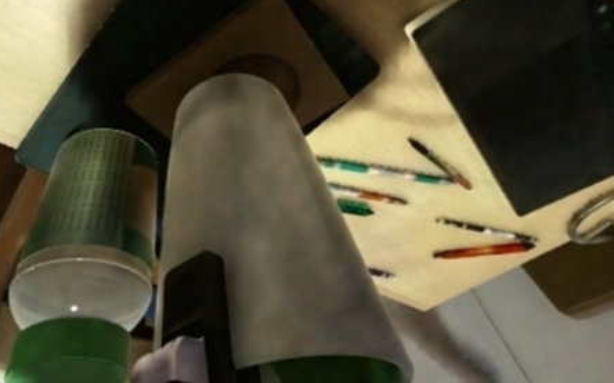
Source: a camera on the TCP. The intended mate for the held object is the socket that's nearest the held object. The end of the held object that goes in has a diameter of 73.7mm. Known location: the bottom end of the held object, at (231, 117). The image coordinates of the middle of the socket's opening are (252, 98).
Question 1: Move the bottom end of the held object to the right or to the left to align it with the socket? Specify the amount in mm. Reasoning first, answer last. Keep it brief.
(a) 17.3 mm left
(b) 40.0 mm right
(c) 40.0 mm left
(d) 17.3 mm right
Leading end at (231, 117), socket at (252, 98)
Gap along the axis ≈ 34.1 mm
Pushed straight in, it lands at (225, 88)
Its miss has a component of 23.4 px to the left
Scale that way ≈ 1.35 px/mm
Offset = 23.4 / 1.35 = 17.3 mm
Answer: d
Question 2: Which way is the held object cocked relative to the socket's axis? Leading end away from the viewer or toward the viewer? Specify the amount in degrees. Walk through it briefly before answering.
If it were straight, the held object would be seen about 40° from end-on
It's seen about 39° from end-on
Its back end leans 40 - 39 = 1° toward the viewer, so its leading end points away from the viewer
Answer: 1 degree away
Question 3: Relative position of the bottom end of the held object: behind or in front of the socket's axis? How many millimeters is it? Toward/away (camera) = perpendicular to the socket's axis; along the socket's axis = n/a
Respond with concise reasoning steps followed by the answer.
Leading end at (231, 117), socket at (252, 98)
Gap along the axis ≈ 34.1 mm
Pushed straight in, it lands at (225, 88)
Its miss has a component of 15.5 px toward the viewer
Scale that way ≈ 1.09 px/mm
Offset = 15.5 / 1.09 = 14.2 mm
Answer: 14.2 mm in front
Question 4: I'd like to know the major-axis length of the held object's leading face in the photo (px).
107
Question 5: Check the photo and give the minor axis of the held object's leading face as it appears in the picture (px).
83
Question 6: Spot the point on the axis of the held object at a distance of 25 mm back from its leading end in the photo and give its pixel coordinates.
(236, 143)
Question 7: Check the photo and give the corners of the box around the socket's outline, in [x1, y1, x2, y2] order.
[202, 53, 301, 135]
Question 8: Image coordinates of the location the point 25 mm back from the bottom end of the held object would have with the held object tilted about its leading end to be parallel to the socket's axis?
(236, 144)
